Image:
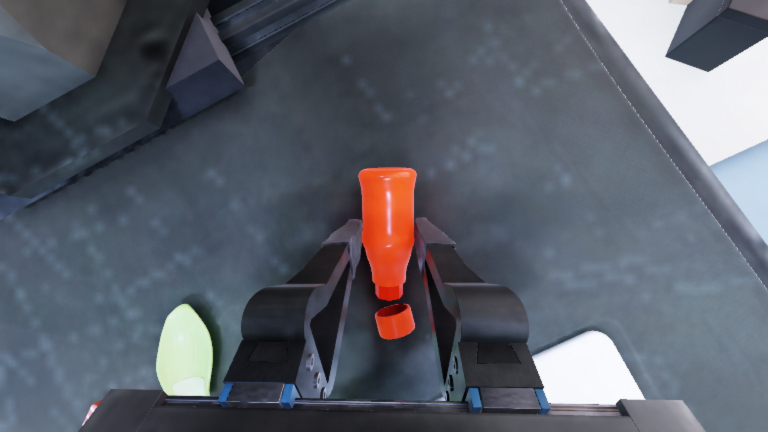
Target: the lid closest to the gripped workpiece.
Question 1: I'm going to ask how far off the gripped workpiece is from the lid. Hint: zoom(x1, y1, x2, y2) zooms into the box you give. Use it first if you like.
zoom(290, 200, 450, 360)
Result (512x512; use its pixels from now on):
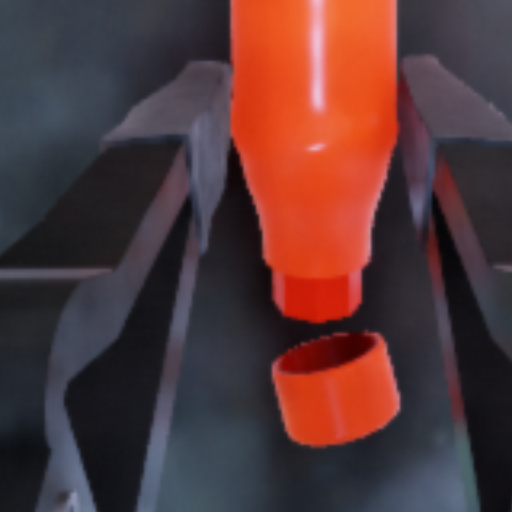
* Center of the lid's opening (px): (327, 352)
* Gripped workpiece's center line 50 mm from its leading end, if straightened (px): (248, 33)

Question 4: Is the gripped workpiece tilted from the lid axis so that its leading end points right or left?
Left
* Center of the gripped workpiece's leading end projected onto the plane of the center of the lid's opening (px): (328, 342)
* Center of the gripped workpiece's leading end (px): (317, 300)
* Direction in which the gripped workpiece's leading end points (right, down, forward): [0.02, 0.97, 0.22]
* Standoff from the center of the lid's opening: 8 mm

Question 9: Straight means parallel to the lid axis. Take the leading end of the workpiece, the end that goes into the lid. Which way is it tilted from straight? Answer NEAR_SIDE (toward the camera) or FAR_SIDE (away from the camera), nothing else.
FAR_SIDE

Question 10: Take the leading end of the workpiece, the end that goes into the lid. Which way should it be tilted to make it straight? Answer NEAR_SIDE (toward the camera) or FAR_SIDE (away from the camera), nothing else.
NEAR_SIDE
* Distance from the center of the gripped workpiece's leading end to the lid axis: 6 mm
